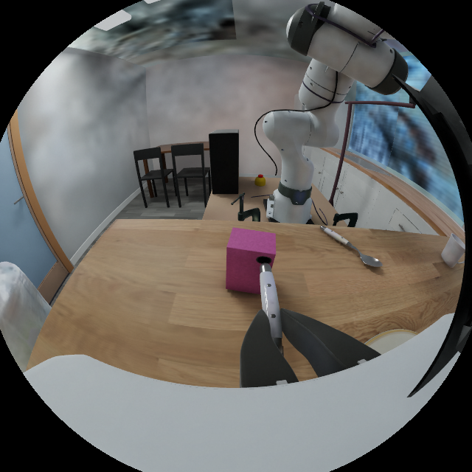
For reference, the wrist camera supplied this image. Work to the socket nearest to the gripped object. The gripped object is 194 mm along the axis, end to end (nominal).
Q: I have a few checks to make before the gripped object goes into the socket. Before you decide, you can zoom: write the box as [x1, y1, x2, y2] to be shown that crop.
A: [220, 210, 320, 310]
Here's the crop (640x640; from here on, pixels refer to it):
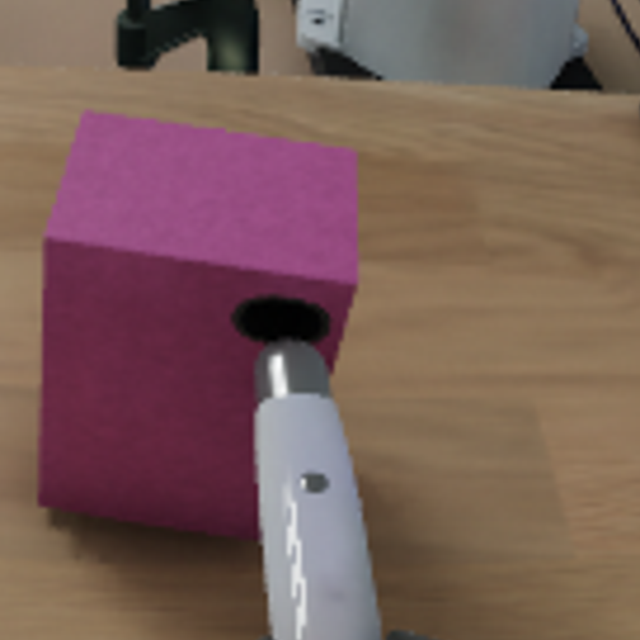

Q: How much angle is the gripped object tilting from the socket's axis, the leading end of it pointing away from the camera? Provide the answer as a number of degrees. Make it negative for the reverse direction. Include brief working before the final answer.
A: If it were straight, the gripped object would be seen about 46° from end-on
It's seen about 46° from end-on
Its back end leans 46 - 46 = 0°
=> 0

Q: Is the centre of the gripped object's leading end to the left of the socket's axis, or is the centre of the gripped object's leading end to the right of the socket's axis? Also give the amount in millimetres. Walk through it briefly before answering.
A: Leading end at (286, 344), socket at (281, 322)
Gap along the axis ≈ 10.3 mm
Pushed straight in, it lands at (288, 302)
Its miss has a component of 5.9 px to the right
Scale that way ≈ 5.58 px/mm
Offset = 5.9 / 5.58 = 1.1 mm
=> Right, 1.1 mm

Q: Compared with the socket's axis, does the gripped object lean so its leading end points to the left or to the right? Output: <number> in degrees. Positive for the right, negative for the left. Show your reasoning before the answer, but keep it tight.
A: Leading end at (286, 344)
50 mm back along its center line: (321, 596)
If it were straight, that would be at (266, 599)
The difference has a component of 54.7 px to the right
At about 7.09 px/mm, that's 54.7 / 7.09 = 7.7 mm
Its back end leans asin(7.7 / 50) = 9° that way, so its leading end points to the left
=> -9

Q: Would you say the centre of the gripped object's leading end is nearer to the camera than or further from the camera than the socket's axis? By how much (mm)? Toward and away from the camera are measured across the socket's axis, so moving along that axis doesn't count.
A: Nearer, 5.0 mm

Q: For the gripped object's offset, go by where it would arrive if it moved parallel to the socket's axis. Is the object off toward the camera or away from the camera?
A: toward the camera

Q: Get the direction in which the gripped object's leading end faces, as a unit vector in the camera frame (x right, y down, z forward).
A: [0.01, -0.59, 0.81]

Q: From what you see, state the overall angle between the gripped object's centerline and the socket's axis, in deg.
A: 9 degrees
